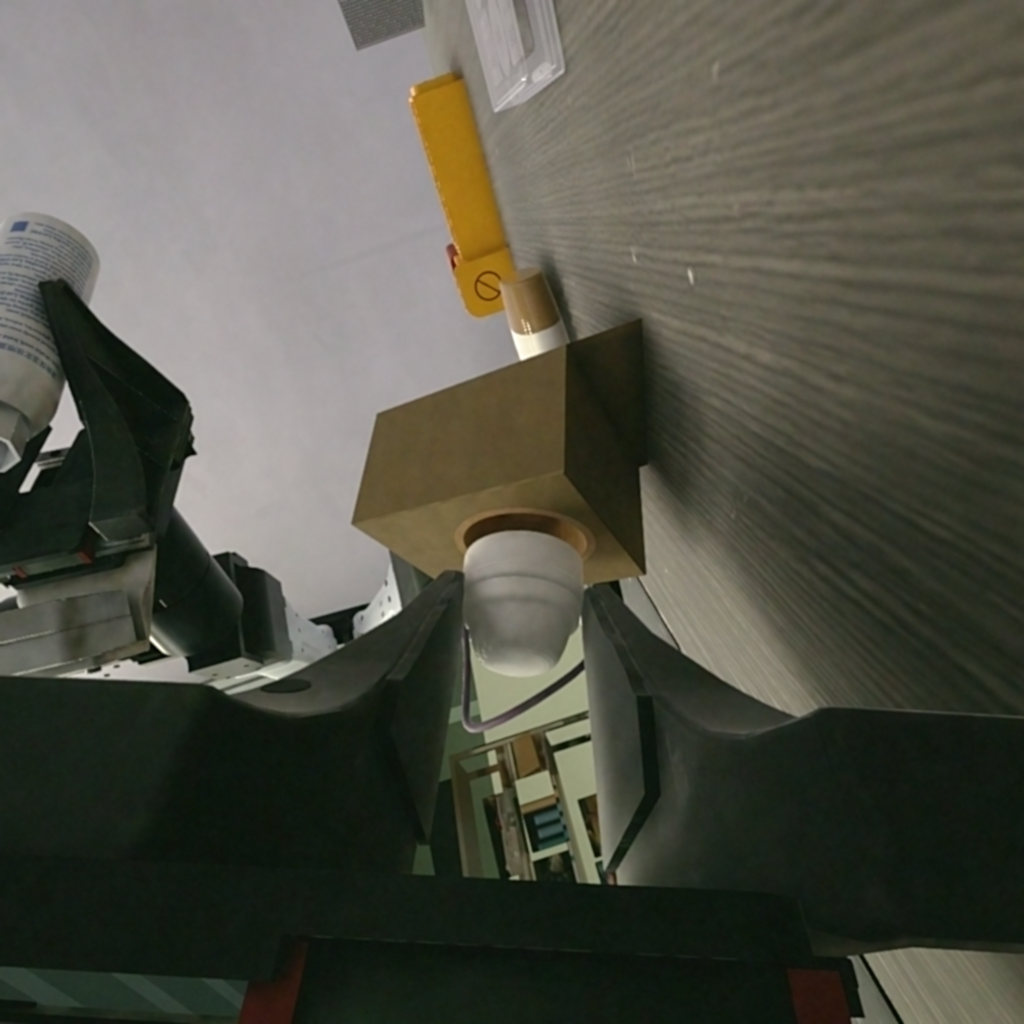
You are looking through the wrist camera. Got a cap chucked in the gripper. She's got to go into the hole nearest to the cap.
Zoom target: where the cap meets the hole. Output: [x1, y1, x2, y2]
[380, 440, 680, 740]
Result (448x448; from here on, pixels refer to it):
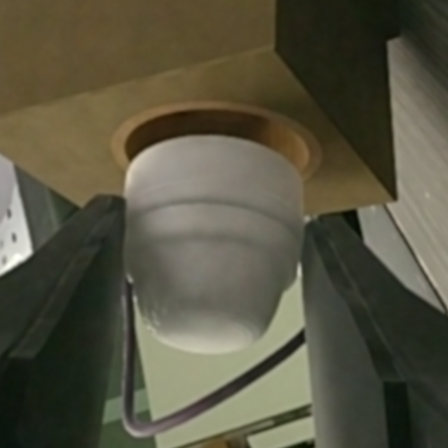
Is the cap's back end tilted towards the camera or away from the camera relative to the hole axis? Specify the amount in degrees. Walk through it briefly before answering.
If it were straight, the cap would be seen about 65° from end-on
It's seen about 58° from end-on
Its back end leans 65 - 58 = 7° towards the camera, so its leading end points away from the camera
=> 7° towards
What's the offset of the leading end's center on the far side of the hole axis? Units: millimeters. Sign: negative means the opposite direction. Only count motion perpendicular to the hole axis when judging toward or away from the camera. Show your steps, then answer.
Leading end at (214, 185), hole at (215, 155)
Gap along the axis ≈ 8.3 mm
Pushed straight in, it lands at (216, 147)
Its miss has a component of 8.1 px towards the camera
Scale that way ≈ 2.33 px/mm
Offset = 8.1 / 2.33 = 3.5 mm
=> -3.5
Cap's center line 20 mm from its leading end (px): (208, 281)
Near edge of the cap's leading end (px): (217, 134)
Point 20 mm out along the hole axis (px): (210, 249)
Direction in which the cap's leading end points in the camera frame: [0.07, -0.79, 0.60]
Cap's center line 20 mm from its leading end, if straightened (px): (209, 286)
